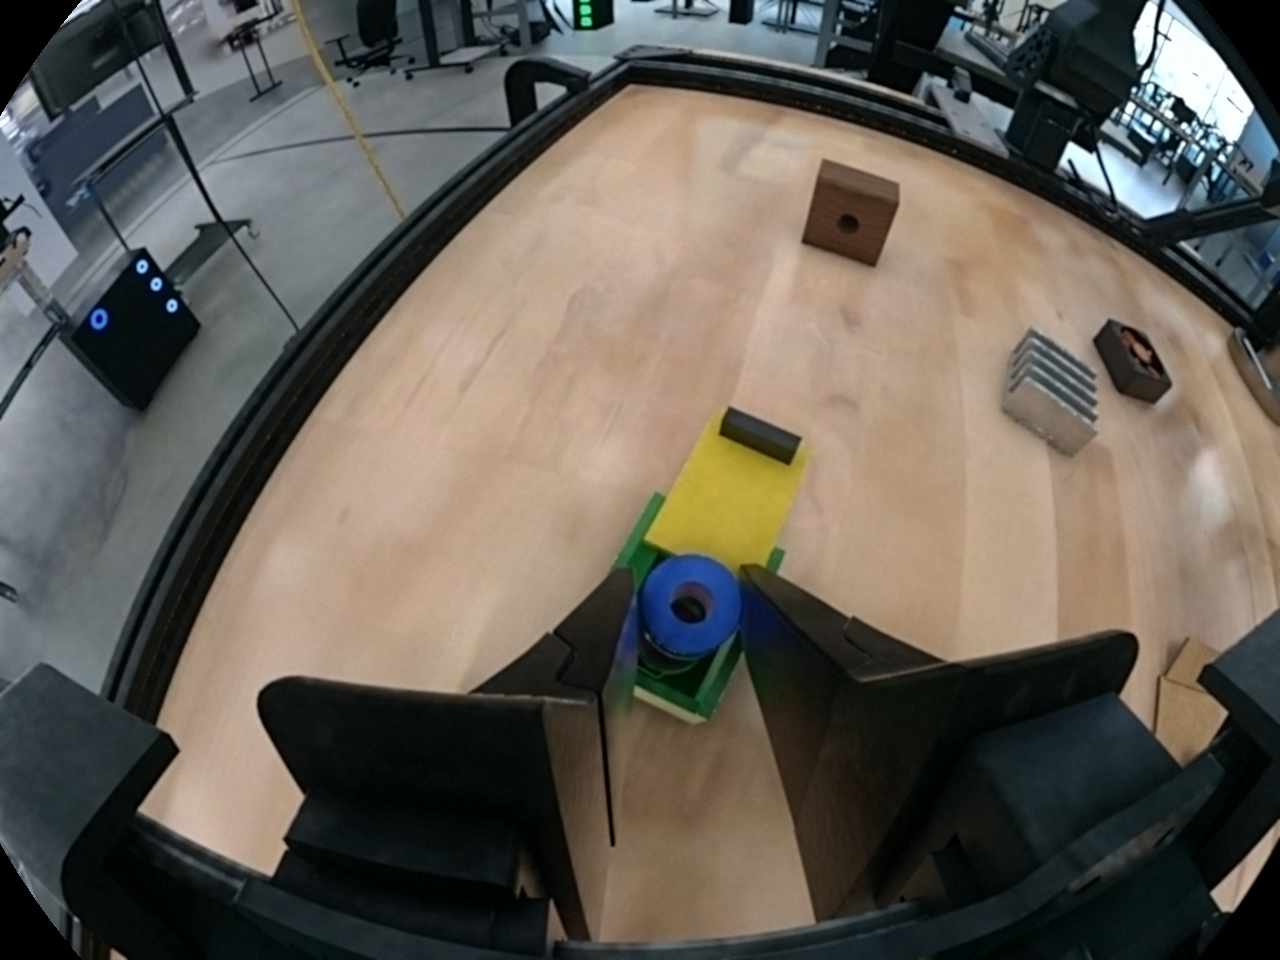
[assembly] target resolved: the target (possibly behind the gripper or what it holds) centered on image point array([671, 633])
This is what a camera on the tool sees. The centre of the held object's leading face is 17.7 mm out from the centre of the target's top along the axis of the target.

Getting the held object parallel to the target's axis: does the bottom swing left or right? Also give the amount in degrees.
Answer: 1° left
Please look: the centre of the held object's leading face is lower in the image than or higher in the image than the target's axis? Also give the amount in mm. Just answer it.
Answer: 0.7 mm higher
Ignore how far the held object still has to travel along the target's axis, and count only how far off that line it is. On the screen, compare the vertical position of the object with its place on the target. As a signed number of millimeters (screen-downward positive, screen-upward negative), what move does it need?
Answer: +0.7 mm
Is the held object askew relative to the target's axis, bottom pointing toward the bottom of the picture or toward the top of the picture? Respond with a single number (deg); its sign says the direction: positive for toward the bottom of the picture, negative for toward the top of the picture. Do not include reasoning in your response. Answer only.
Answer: -4
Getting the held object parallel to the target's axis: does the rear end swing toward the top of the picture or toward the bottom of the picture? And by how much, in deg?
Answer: 4° up
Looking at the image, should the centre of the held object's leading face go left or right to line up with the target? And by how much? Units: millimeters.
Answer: 2.4 mm left
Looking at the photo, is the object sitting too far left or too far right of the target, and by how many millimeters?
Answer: Too far right, 2.4 mm
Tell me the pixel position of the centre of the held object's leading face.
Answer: (686, 614)
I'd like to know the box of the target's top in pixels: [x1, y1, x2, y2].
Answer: [633, 597, 709, 670]
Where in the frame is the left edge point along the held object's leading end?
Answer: (641, 615)
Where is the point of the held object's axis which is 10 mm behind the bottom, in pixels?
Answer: (690, 606)
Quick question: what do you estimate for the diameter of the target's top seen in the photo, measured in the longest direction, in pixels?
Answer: 76
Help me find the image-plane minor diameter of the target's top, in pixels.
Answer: 72
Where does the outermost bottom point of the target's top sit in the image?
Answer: (672, 671)
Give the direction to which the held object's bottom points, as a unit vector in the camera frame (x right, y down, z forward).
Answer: [0.02, 0.42, 0.91]
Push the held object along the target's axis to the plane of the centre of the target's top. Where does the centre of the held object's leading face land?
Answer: (681, 630)
